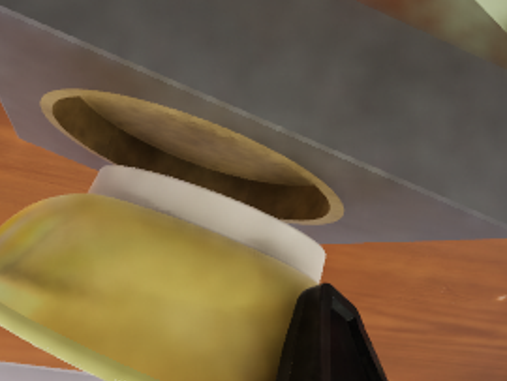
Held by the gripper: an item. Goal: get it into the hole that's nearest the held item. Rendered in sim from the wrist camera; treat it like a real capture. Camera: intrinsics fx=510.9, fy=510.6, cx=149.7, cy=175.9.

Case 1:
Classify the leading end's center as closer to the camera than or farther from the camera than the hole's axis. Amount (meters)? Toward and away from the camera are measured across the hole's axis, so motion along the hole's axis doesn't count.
Unclear from this view: somewhere between 0.0090 m closer and 0.0020 m farther. A closer look or another angle would help.

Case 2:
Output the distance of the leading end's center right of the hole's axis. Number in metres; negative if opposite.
0.0115

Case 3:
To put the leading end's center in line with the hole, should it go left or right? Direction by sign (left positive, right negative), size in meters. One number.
0.0115

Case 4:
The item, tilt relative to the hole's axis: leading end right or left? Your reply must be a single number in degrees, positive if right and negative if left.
1

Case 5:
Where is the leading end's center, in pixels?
(208, 213)

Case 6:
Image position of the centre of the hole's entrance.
(185, 166)

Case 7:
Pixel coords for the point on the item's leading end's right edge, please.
(320, 256)

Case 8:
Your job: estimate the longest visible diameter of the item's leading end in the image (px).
242 px

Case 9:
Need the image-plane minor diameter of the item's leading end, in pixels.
38 px

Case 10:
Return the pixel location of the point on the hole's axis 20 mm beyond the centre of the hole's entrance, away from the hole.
(162, 226)

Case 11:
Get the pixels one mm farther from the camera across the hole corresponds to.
0.8

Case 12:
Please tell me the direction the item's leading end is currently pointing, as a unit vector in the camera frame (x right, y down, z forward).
[0.37, -0.91, 0.18]

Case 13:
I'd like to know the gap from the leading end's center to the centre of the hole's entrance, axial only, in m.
0.0122 m

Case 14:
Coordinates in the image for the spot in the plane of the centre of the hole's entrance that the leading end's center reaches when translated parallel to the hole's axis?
(222, 175)

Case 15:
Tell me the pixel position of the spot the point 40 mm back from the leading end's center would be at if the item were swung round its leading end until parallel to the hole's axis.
(159, 346)
